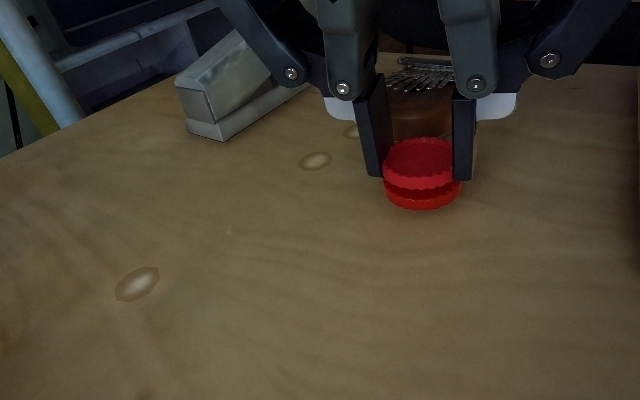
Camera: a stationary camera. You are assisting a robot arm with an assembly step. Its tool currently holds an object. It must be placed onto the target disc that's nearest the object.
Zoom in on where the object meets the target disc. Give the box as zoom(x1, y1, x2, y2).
zoom(310, 110, 470, 270)
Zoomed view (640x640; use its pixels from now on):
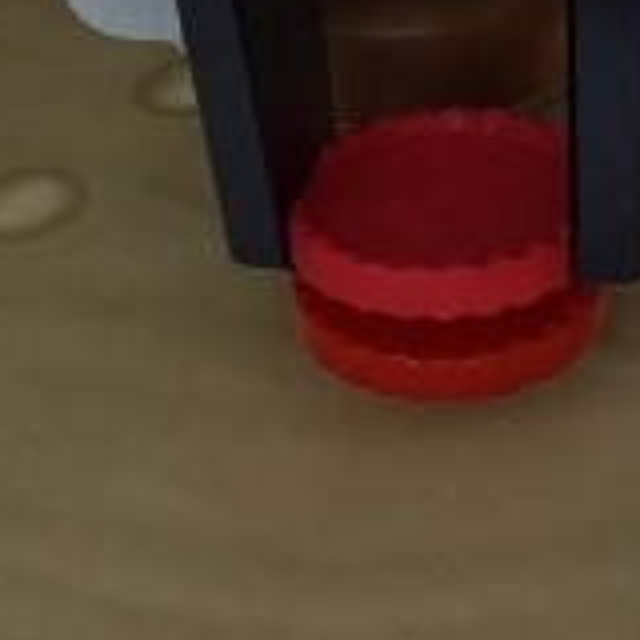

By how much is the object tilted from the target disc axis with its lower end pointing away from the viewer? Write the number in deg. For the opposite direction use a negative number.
-1

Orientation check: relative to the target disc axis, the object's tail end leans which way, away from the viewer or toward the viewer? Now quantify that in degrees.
away, 1 degree

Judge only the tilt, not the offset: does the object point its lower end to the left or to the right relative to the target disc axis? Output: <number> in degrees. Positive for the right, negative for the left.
1

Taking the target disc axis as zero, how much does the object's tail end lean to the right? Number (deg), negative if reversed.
-1

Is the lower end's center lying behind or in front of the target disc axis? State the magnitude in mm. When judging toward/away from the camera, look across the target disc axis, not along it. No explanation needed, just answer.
0 mm
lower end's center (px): [443, 232]
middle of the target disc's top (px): [444, 264]
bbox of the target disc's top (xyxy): [293, 181, 605, 358]
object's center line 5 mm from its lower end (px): [441, 190]
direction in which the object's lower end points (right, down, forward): [0.19, 0.79, 0.58]

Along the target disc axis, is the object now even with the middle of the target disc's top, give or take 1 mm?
no
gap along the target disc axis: 4 mm
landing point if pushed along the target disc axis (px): [444, 265]
